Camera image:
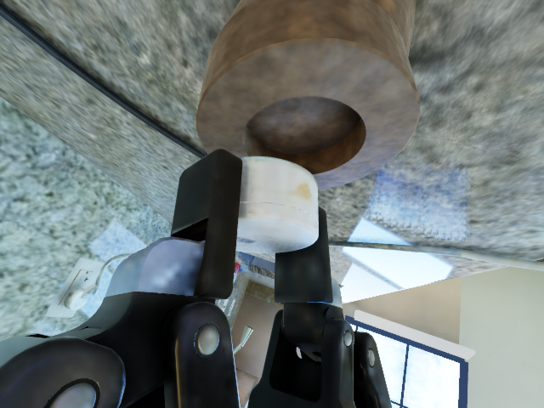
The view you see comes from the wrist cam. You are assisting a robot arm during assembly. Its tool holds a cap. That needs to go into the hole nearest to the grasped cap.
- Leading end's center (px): (261, 189)
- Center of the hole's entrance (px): (302, 144)
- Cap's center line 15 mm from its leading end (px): (259, 227)
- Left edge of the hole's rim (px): (242, 144)
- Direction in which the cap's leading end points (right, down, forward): [0.03, -0.90, 0.43]
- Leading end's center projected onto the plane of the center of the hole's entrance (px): (262, 155)
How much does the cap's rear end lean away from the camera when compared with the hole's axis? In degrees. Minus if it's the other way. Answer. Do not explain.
-1.4
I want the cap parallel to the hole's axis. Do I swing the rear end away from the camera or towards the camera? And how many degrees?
Away, 1.4 degrees
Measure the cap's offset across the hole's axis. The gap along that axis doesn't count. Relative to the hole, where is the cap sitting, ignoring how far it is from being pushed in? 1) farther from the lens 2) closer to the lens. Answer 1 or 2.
1
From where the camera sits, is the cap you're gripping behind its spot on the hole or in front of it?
Behind
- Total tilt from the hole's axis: 1.4 degrees
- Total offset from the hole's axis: 16.4 mm
